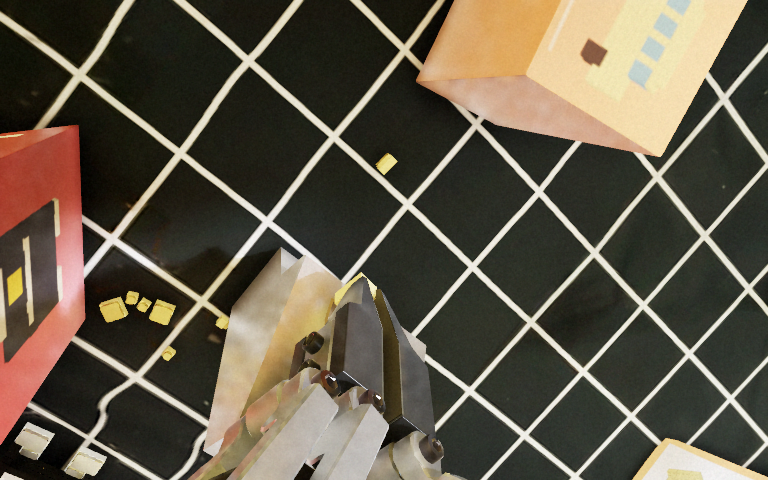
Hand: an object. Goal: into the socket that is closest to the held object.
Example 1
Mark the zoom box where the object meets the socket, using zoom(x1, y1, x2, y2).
zoom(290, 260, 390, 360)
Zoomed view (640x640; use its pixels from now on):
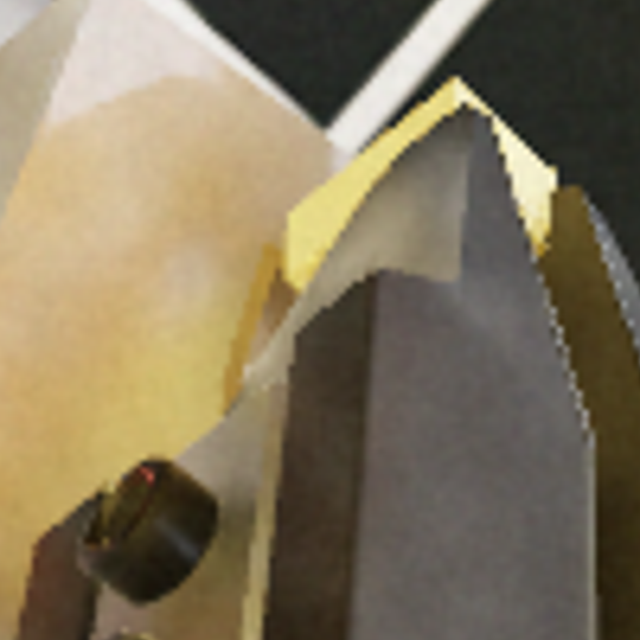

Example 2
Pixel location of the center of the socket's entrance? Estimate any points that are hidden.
(329, 387)

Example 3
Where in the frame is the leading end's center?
(338, 300)

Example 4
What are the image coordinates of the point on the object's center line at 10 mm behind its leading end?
(484, 184)

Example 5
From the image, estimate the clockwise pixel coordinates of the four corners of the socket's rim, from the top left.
(277, 264), (420, 369), (382, 514), (232, 406)

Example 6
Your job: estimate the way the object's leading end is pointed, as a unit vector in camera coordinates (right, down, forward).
[-0.75, 0.61, 0.24]

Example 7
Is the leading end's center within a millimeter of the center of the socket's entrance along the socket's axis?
no

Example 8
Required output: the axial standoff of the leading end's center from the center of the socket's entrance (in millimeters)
4

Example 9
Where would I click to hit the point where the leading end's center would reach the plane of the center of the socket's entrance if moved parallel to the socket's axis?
(285, 338)

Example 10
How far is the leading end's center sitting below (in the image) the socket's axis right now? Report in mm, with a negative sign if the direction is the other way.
-3

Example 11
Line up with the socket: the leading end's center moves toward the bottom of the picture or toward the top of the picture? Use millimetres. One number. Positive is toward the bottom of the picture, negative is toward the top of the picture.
3

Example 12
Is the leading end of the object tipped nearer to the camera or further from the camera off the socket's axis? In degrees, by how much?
18.3° nearer

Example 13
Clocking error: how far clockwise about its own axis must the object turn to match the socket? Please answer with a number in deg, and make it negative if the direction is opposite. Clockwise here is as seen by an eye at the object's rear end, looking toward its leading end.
-0.6

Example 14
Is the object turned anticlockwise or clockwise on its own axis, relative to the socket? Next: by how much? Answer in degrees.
0.6° clockwise

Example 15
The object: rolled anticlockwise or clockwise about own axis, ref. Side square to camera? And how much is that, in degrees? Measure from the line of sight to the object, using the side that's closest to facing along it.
24.8° anticlockwise

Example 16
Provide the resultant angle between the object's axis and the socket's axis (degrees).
18.5

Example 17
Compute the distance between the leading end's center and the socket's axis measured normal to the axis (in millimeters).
3
